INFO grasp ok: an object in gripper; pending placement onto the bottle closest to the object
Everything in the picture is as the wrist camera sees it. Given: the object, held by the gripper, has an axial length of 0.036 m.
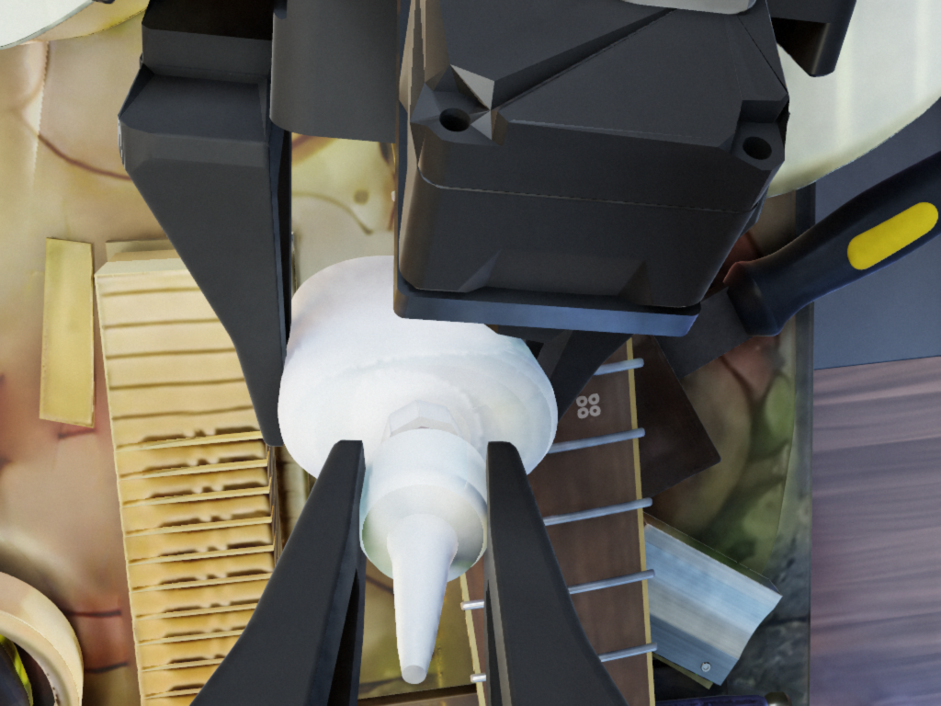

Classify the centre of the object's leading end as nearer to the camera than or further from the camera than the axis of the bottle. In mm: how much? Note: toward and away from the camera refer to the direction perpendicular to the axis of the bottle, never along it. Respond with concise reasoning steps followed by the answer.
Leading end at (426, 484), bottle at (425, 456)
Gap along the axis ≈ 19.6 mm
Pushed straight on, it lands at (415, 432)
Its miss has a component of 25.3 px nearer to the camera
Scale that way ≈ 6.45 px/mm
Offset = 25.3 / 6.45 = 3.9 mm
Answer: Nearer, 3.9 mm
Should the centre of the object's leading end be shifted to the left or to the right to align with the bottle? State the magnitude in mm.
Right, 0.7 mm
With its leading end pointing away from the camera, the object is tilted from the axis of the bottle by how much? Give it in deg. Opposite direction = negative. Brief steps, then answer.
If it were straight, the object would be seen about 23° from end-on
It's seen about 32° from end-on
Its back end leans 32 - 23 = 9° further from the camera, so its leading end points nearer to the camera
Answer: -9
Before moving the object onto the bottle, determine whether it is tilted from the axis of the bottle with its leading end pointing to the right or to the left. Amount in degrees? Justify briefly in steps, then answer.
Leading end at (426, 484)
30 mm back along its center line: (416, 639)
If it were straight, that would be at (449, 597)
The difference has a component of 41.1 px to the left
At about 9.77 px/mm, that's 41.1 / 9.77 = 4.2 mm
Its back end leans asin(4.2 / 30) = 8° that way, so its leading end points to the right
Answer: Right, 8 degrees
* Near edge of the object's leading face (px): (413, 429)
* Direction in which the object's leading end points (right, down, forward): [0.00, -0.42, 0.91]
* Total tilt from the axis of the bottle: 11 degrees
